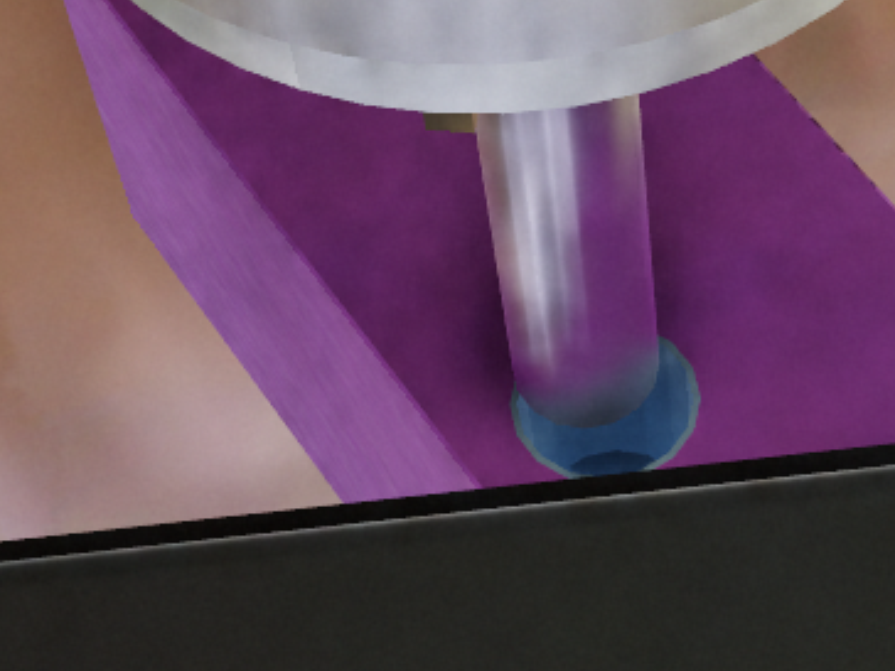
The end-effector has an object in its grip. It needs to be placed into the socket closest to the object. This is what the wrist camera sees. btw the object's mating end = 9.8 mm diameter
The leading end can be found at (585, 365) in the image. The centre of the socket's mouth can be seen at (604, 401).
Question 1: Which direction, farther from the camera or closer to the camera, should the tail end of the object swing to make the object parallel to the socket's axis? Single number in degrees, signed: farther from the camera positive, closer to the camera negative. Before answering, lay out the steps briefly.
If it were straight, the object would be seen about 32° from end-on
It's seen about 32° from end-on
Its tail end leans 32 - 32 = 0°
Answer: 0

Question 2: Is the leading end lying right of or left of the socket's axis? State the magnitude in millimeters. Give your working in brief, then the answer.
Leading end at (585, 365), socket at (604, 401)
Gap along the axis ≈ 0.4 mm
Pushed straight in, it lands at (586, 368)
Its miss has a component of 15.1 px left
Scale that way ≈ 14.75 px/mm
Offset = 15.1 / 14.75 = 1.0 mm
Answer: 1.0 mm left

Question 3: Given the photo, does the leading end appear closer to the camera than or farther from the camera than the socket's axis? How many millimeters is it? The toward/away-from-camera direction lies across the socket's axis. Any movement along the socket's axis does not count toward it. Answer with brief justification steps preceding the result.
Leading end at (585, 365), socket at (604, 401)
Gap along the axis ≈ 0.4 mm
Pushed straight in, it lands at (586, 368)
Its miss has a component of 34.2 px farther from the camera
Scale that way ≈ 12.48 px/mm
Offset = 34.2 / 12.48 = 2.7 mm
Answer: 2.7 mm farther

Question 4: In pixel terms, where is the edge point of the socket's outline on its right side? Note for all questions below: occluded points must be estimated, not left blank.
(692, 391)

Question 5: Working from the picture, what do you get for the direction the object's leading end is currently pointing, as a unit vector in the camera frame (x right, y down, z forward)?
[0.12, 0.53, 0.84]

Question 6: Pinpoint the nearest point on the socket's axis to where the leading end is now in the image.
(604, 397)

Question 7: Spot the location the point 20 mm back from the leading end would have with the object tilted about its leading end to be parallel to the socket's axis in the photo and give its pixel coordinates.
(566, 195)
